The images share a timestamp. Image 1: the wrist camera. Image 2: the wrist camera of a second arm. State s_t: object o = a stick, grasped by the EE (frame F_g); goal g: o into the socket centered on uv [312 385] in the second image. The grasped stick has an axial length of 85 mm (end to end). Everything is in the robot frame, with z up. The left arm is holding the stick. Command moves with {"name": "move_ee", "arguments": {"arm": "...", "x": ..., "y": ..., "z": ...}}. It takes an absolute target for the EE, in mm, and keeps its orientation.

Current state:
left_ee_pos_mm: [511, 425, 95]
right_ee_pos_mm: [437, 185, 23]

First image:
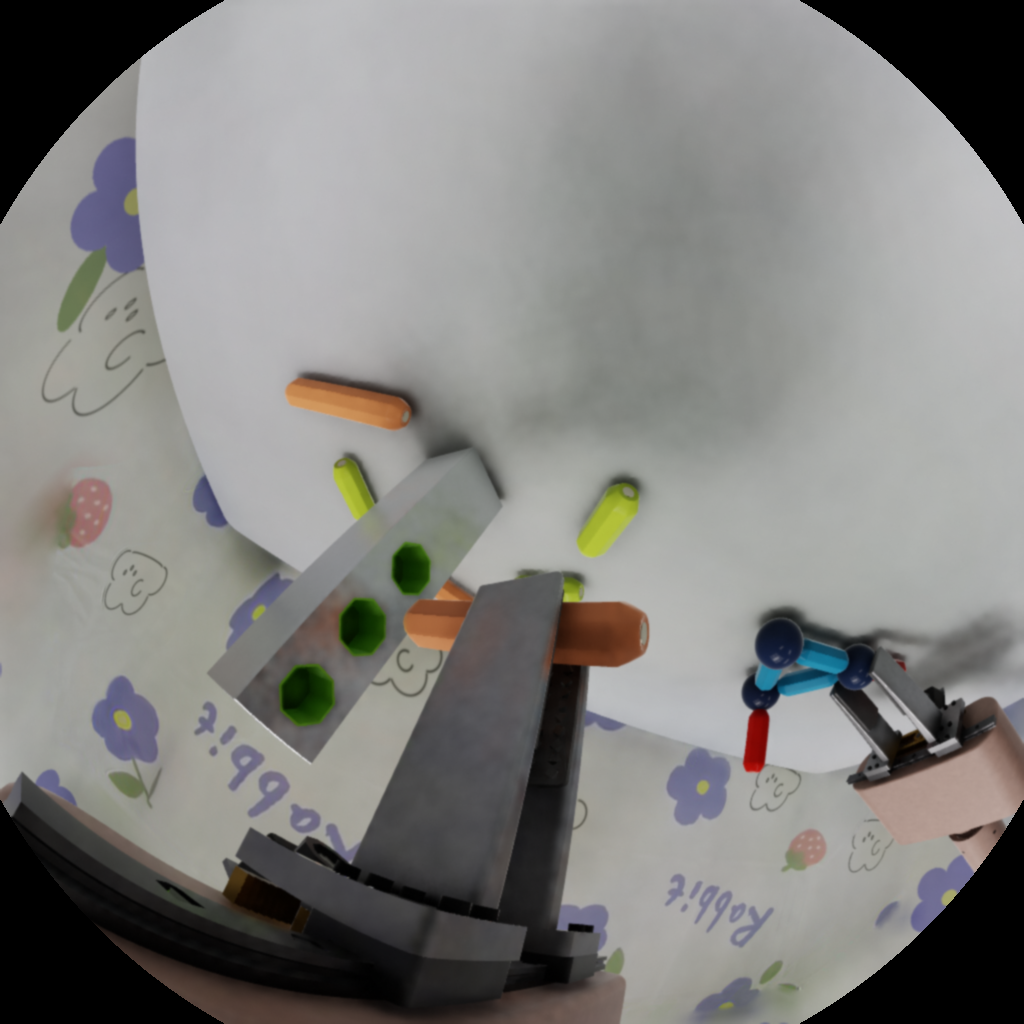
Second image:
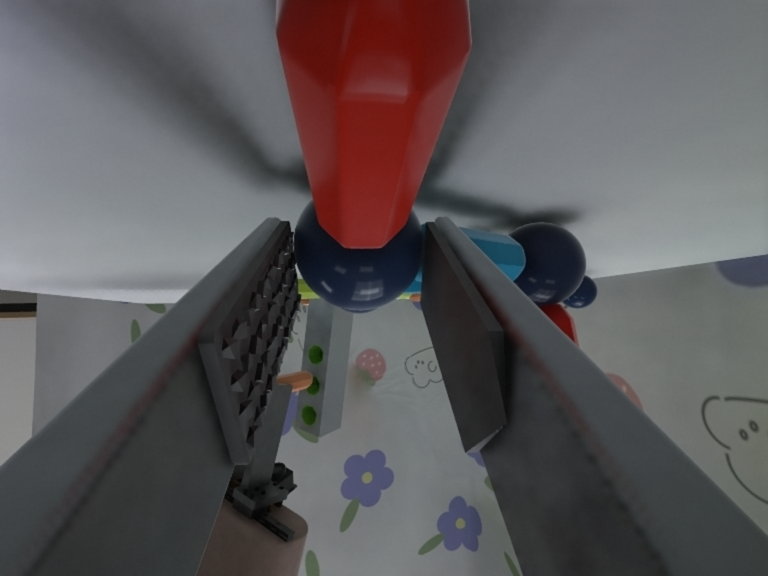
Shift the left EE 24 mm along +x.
{"name": "move_ee", "arguments": {"arm": "left", "x": 535, "y": 425, "z": 95}}
